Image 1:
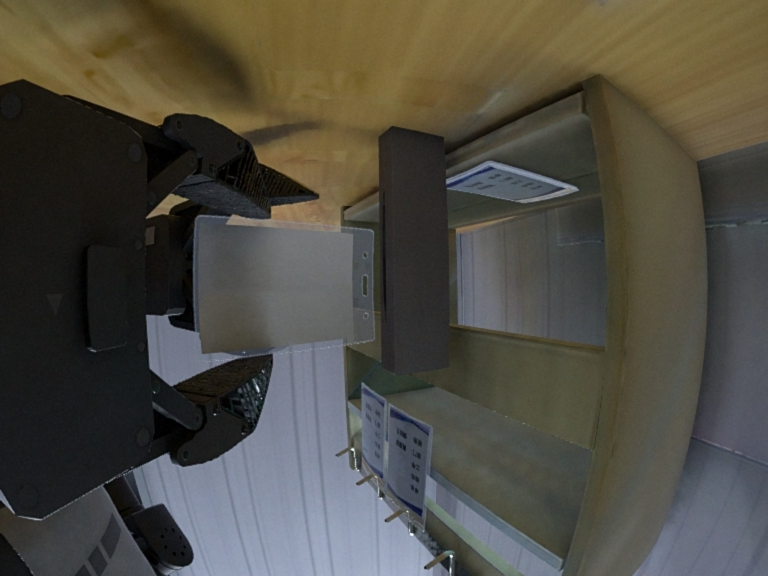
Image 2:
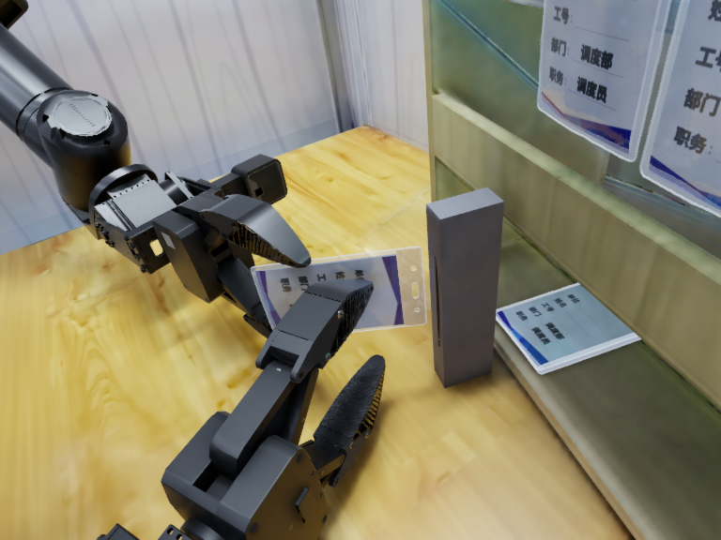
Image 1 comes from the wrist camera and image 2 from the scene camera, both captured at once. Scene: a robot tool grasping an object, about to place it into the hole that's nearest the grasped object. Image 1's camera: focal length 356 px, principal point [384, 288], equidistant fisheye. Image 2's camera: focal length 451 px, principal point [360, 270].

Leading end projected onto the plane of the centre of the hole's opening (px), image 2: [436, 285]
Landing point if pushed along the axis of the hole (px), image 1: [385, 285]
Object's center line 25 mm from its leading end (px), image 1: [343, 285]
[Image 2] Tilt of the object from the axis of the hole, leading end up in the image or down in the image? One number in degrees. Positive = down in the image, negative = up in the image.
11
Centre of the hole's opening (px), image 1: [384, 256]
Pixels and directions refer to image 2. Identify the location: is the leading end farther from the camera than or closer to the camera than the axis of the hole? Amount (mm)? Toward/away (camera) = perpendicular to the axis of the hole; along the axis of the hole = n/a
13 mm closer
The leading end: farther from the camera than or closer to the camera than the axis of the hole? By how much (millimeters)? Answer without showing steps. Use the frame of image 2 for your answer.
13 mm closer
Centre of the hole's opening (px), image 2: [438, 306]
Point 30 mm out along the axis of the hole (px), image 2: [400, 318]
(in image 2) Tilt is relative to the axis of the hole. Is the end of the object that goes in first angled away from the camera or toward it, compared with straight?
toward
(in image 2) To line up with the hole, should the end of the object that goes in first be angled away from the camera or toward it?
away
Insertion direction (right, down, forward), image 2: [0.95, -0.28, 0.14]
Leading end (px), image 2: [424, 288]
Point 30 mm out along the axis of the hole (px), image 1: [342, 255]
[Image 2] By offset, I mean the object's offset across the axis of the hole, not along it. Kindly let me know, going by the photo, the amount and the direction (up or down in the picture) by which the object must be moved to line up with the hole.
Down, 15 mm
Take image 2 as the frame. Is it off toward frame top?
Yes
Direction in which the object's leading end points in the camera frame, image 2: [0.99, -0.12, -0.07]
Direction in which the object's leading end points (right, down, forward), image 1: [0.75, -0.02, 0.66]
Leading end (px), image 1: [373, 285]
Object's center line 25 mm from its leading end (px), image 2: [390, 292]
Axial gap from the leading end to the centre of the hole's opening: 9 mm
